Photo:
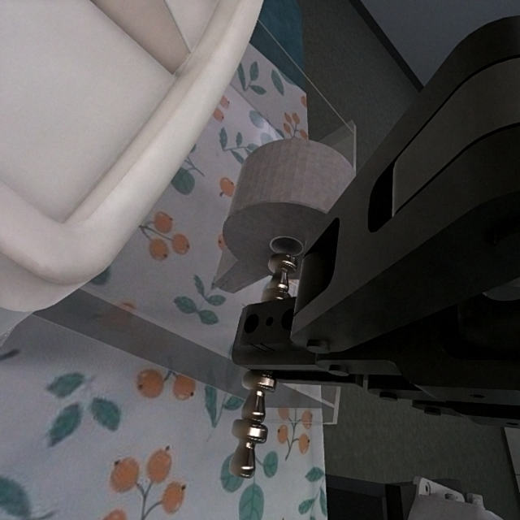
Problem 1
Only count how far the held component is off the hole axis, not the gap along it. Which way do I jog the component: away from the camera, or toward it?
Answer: toward
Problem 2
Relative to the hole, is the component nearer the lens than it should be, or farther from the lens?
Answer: Farther
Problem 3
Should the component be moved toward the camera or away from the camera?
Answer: toward the camera
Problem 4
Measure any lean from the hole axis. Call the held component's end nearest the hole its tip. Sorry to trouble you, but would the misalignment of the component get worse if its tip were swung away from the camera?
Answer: No
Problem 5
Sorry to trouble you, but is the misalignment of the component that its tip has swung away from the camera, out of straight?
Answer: No
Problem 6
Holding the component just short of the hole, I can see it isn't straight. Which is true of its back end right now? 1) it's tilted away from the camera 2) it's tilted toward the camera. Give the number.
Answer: 1
